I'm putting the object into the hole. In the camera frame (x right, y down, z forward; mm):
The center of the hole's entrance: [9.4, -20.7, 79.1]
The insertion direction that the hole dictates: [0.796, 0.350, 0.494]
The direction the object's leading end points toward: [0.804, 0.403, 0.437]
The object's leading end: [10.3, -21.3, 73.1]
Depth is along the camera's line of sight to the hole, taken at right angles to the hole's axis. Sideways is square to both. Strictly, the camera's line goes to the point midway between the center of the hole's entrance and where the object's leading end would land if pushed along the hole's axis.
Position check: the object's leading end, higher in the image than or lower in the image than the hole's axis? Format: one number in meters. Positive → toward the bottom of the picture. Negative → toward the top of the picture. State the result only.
-0.0027
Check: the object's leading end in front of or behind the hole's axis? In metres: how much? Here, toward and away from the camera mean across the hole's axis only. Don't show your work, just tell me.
in front, 0.0048 m
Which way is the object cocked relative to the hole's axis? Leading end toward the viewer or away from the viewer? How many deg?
toward, 4 degrees
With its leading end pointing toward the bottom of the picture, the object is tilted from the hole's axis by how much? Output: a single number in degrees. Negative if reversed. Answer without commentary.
1
